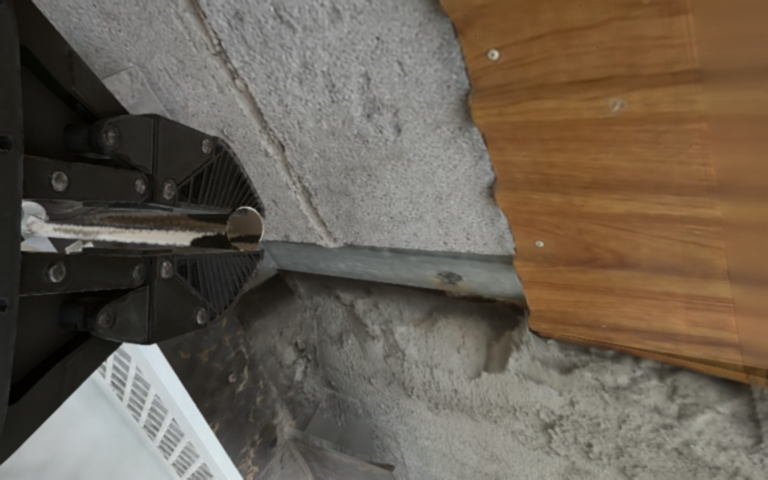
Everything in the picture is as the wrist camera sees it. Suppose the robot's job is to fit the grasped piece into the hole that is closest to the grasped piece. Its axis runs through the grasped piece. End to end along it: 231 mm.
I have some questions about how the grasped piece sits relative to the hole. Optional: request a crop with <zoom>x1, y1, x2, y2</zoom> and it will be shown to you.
<zoom>0, 170, 100, 270</zoom>
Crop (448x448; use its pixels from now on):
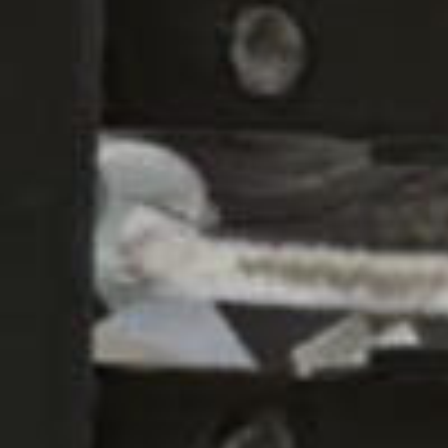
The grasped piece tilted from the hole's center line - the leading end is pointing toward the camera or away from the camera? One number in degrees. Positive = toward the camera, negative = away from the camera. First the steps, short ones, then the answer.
Leading end at (182, 244)
50 mm back along its center line: (300, 246)
If it were straight, that would be at (360, 278)
The difference has a component of 62.5 px toward the camera
At about 7.95 px/mm, that's 62.5 / 7.95 = 7.9 mm
Its rear end leans asin(7.9 / 50) = 9° that way, so its leading end points away from the camera
Answer: -9
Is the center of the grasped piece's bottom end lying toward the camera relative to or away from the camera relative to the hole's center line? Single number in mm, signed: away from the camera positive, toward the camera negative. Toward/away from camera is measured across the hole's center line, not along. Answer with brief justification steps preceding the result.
Leading end at (182, 244), hole at (132, 211)
Gap along the axis ≈ 3.1 mm
Pushed straight in, it lands at (172, 242)
Its miss has a component of 46.9 px away from the camera
Scale that way ≈ 7.73 px/mm
Offset = 46.9 / 7.73 = 6.1 mm
Answer: 6.1
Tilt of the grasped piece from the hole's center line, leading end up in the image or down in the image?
down
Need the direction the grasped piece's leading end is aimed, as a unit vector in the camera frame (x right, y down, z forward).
[-0.76, -0.03, 0.65]
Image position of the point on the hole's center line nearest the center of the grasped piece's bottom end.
(142, 213)
